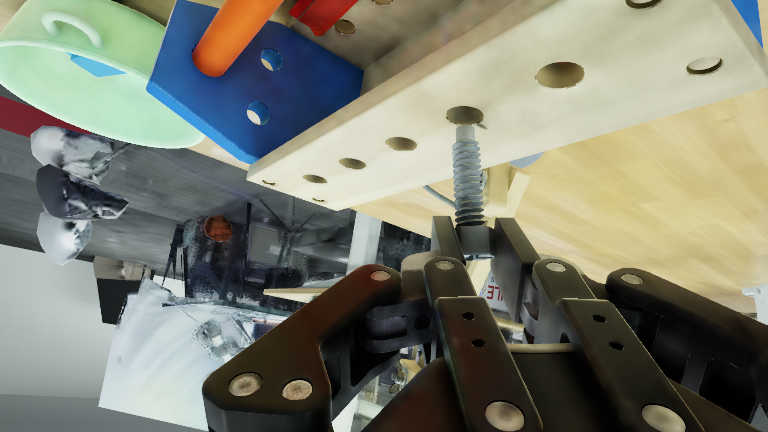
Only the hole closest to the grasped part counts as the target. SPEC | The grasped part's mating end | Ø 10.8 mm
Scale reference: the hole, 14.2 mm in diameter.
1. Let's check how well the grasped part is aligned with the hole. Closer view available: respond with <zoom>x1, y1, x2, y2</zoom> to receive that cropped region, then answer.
<zoom>360, 60, 540, 240</zoom>
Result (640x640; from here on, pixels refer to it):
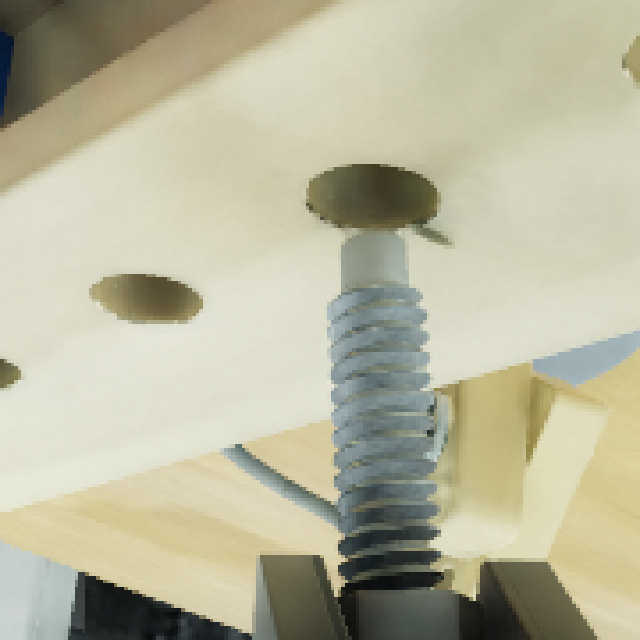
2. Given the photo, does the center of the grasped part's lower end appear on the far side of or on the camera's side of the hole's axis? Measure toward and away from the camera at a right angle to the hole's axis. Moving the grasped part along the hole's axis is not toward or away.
far side
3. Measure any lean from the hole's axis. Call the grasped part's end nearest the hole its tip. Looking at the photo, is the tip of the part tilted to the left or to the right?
To the left.
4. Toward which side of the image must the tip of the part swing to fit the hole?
Right
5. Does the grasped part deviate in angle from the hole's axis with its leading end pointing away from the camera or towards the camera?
towards
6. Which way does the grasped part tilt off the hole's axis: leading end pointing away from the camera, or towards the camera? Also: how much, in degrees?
towards, 5°
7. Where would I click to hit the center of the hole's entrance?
[372, 199]
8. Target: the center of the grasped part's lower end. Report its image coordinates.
[372, 243]
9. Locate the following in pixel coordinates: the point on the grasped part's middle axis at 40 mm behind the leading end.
[391, 597]
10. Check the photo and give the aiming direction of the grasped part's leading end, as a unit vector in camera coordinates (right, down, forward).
[-0.01, -0.97, 0.22]
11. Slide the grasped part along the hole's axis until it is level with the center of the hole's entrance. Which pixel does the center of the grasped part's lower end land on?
[375, 215]
